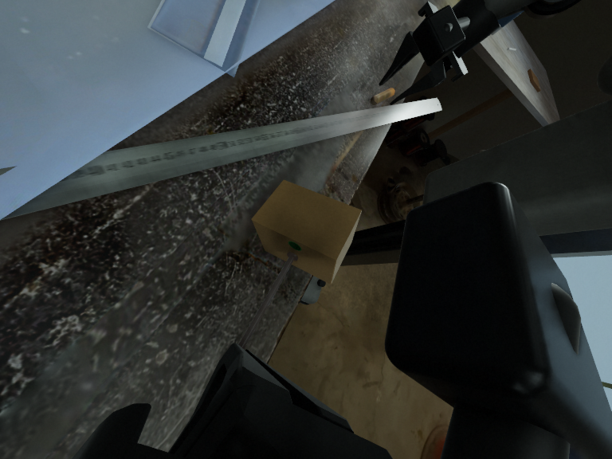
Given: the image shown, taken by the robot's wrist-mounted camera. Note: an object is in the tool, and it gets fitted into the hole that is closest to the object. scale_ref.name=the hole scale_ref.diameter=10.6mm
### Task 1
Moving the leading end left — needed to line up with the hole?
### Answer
Yes
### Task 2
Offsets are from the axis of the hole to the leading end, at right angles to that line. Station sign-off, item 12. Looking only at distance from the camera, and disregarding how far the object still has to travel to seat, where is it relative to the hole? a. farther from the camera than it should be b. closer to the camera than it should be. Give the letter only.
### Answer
a
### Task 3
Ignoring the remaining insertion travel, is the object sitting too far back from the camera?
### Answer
Yes.
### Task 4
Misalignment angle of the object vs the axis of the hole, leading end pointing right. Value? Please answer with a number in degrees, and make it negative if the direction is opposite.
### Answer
-3
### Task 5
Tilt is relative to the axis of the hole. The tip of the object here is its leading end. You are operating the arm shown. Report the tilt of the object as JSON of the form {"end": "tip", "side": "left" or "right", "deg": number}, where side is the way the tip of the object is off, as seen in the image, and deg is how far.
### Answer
{"end": "tip", "side": "left", "deg": 3}
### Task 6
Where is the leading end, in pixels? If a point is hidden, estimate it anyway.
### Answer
[293, 254]
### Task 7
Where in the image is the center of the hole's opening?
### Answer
[294, 246]
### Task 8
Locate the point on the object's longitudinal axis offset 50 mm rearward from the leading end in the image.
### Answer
[259, 315]
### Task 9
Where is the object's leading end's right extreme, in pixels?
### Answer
[298, 257]
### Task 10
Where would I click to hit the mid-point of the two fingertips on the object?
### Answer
[234, 355]
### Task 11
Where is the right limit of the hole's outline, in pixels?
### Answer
[300, 249]
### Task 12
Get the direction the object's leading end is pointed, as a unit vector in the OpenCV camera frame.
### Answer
[0.43, -0.76, 0.49]
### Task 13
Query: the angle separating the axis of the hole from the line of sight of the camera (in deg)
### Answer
68°
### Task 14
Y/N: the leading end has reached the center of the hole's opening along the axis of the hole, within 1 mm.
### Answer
No
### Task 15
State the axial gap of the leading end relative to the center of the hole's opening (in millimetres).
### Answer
5.2 mm
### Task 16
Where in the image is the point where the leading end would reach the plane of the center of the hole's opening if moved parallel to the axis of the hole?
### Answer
[296, 249]
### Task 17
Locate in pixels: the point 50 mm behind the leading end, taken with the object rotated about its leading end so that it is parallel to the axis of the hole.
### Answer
[256, 313]
